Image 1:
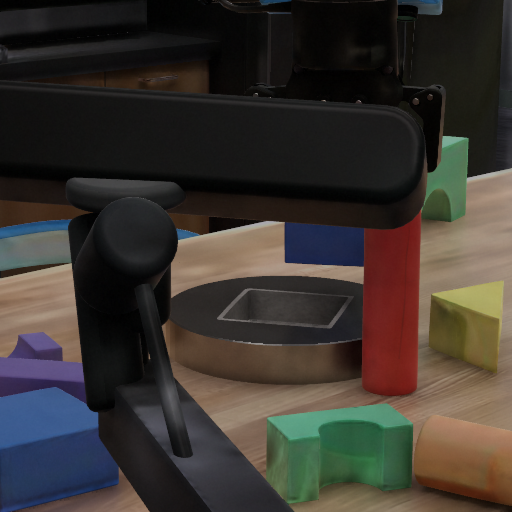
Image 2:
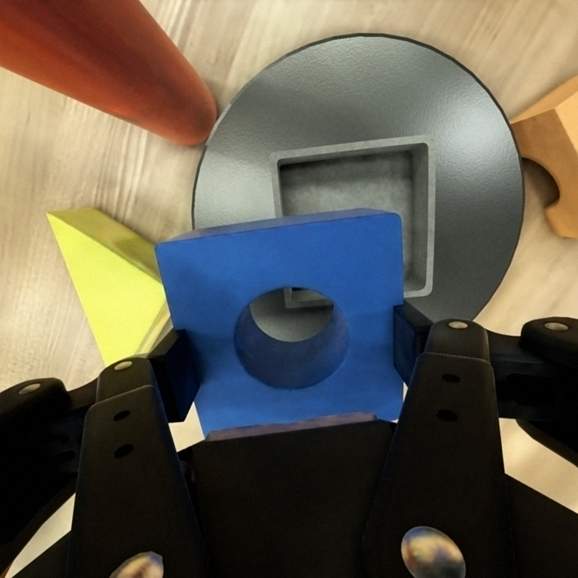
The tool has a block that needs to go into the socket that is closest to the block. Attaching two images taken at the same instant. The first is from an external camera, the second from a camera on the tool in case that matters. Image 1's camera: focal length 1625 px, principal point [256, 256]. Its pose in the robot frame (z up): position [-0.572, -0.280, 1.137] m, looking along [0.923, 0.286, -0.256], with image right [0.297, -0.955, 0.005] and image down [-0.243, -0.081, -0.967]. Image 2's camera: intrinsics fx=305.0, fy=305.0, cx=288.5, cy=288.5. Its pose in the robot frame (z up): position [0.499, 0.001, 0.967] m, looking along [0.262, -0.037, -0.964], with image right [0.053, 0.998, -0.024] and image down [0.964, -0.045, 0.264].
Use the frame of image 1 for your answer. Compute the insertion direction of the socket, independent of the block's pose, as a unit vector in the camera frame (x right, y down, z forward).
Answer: [-0.01, 0.97, 0.26]

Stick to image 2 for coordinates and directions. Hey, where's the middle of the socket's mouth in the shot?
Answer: [355, 227]

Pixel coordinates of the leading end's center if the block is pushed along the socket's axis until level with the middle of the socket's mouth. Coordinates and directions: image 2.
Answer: [291, 283]

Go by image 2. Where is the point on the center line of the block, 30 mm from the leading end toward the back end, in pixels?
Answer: [291, 331]

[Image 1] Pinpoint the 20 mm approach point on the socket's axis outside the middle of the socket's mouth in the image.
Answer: [286, 280]

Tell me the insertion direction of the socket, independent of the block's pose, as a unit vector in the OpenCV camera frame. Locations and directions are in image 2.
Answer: [0.02, -0.26, 0.96]

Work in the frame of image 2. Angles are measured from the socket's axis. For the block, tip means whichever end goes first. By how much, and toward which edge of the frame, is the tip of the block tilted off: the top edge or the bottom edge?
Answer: 2° toward the top edge

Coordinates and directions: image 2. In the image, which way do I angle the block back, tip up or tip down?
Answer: Tip down

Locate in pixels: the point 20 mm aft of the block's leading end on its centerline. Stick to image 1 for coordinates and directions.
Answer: [345, 227]

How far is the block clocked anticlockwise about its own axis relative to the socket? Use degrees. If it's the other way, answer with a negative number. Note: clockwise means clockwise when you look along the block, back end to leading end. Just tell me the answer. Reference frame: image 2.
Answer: +1

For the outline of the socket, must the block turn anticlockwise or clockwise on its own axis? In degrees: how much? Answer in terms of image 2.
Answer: Clockwise, 1 degree

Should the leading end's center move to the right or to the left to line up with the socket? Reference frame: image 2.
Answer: Right

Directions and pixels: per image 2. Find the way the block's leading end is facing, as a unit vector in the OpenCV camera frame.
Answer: [0.00, -0.30, 0.95]

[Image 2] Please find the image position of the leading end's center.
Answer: [290, 302]

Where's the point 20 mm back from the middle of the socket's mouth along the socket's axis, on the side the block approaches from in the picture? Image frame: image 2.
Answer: [362, 230]

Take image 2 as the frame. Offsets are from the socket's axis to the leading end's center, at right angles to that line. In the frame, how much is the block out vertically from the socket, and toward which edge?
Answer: 31 mm, toward the bottom edge

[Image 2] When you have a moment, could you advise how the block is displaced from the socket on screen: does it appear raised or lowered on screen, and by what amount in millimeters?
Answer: Lowered, 31 mm

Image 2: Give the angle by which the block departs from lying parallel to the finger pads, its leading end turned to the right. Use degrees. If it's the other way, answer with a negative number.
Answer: +1

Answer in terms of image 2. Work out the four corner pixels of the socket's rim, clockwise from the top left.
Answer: [275, 159], [429, 141], [426, 289], [291, 302]

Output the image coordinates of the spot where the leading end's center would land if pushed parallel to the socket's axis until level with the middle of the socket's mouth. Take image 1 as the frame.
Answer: [343, 301]

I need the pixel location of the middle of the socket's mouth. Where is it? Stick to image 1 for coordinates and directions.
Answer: [286, 307]

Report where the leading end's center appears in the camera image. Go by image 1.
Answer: [344, 254]

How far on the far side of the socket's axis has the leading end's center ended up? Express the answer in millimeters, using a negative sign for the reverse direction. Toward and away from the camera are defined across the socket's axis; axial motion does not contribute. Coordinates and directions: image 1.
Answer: +19

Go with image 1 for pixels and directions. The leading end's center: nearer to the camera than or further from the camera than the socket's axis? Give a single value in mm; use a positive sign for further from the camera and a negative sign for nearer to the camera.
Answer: +19
